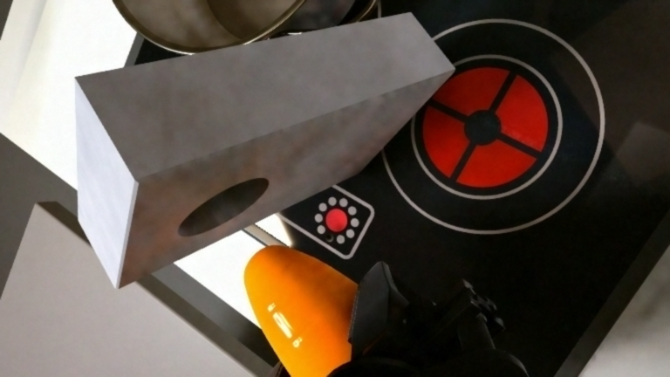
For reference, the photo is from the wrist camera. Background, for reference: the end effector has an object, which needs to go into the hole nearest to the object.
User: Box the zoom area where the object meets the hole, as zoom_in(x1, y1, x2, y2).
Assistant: zoom_in(110, 17, 470, 377)
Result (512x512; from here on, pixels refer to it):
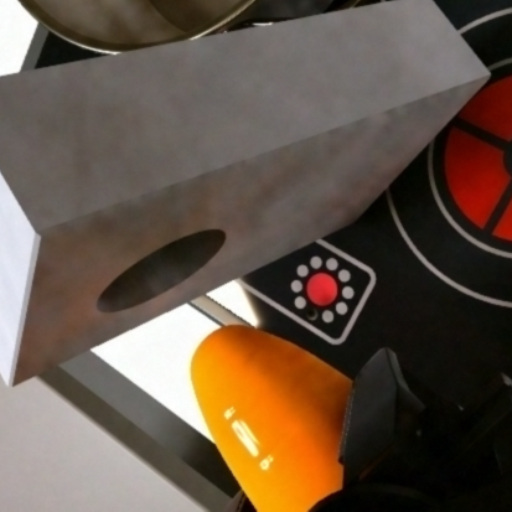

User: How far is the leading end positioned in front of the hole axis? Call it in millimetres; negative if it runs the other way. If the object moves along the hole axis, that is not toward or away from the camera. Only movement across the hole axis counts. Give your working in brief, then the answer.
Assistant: Leading end at [205, 338], hole at [163, 271]
Gap along the axis ≈ 14.9 mm
Pushed straight in, it lands at [172, 285]
Its miss has a component of 15.6 px away from the viewer
Scale that way ≈ 1.19 px/mm
Offset = 15.6 / 1.19 = 13.1 mm
Answer: -13.1

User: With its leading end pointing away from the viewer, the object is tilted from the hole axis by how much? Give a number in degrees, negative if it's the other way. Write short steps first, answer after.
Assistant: If it were straight, the object would be seen about 81° from end-on
It's seen about 82° from end-on
Its back end leans 82 - 81 = 1° away from the viewer, so its leading end points toward the viewer
Answer: -1

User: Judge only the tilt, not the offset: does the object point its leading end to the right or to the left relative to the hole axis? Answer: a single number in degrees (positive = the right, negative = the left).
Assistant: -12
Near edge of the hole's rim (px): [151, 252]
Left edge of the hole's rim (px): [98, 310]
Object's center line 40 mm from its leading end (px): [330, 466]
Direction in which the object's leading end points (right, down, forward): [-0.71, -0.69, 0.13]
